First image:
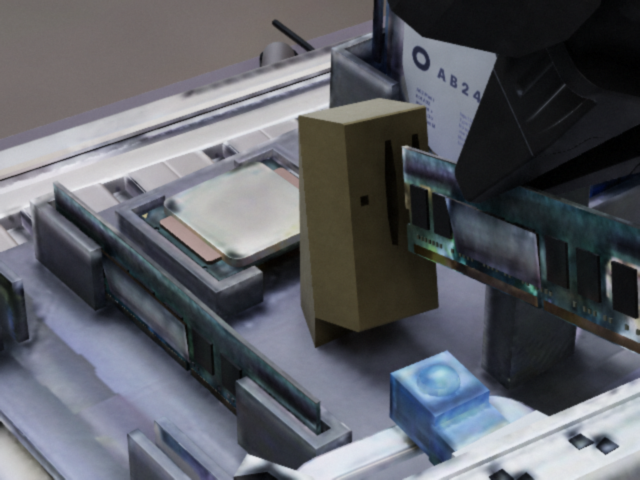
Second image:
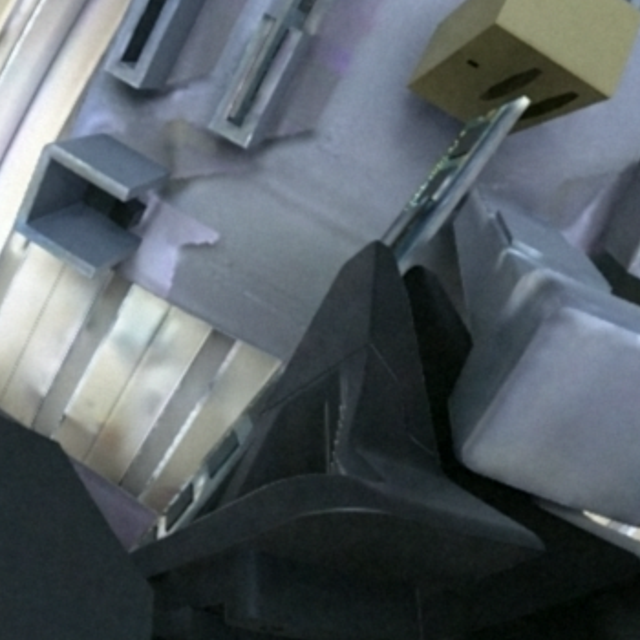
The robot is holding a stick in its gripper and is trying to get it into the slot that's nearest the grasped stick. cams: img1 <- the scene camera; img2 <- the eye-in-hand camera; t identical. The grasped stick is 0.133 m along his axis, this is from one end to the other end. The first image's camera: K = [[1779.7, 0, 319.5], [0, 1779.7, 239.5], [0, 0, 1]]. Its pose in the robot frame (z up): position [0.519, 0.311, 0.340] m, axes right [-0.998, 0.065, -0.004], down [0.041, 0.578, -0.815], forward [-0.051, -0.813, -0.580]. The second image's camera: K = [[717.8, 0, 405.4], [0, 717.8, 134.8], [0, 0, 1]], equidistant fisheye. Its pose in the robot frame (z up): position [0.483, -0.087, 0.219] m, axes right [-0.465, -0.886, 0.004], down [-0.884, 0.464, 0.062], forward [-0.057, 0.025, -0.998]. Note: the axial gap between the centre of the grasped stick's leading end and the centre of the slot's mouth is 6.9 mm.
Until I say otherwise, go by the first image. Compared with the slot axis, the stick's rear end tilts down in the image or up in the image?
down

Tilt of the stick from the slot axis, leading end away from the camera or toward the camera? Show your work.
If it were straight, the stick would be seen about 40° from end-on
It's seen about 30° from end-on
Its rear end leans 40 - 30 = 10° toward the camera, so its leading end points away from the camera
Answer: away

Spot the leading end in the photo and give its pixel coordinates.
(407, 198)

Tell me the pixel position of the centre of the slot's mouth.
(391, 193)

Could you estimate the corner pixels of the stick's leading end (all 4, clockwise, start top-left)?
(401, 146), (406, 145), (412, 250), (408, 250)

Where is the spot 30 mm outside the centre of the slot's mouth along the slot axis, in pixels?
(459, 209)

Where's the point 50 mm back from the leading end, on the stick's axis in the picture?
(496, 233)

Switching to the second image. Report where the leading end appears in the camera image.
(496, 111)

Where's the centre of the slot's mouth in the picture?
(508, 85)

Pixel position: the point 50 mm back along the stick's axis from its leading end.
(360, 289)

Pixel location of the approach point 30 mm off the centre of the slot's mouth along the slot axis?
(453, 201)

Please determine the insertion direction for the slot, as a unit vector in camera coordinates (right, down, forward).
[0.44, -0.86, 0.27]

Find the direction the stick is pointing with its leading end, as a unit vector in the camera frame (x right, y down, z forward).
[0.60, -0.74, 0.31]

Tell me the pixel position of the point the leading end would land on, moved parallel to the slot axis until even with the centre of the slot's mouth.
(508, 86)

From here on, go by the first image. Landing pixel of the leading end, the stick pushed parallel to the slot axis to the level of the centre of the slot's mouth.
(392, 195)

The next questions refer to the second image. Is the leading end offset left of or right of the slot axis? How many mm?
0.0 mm
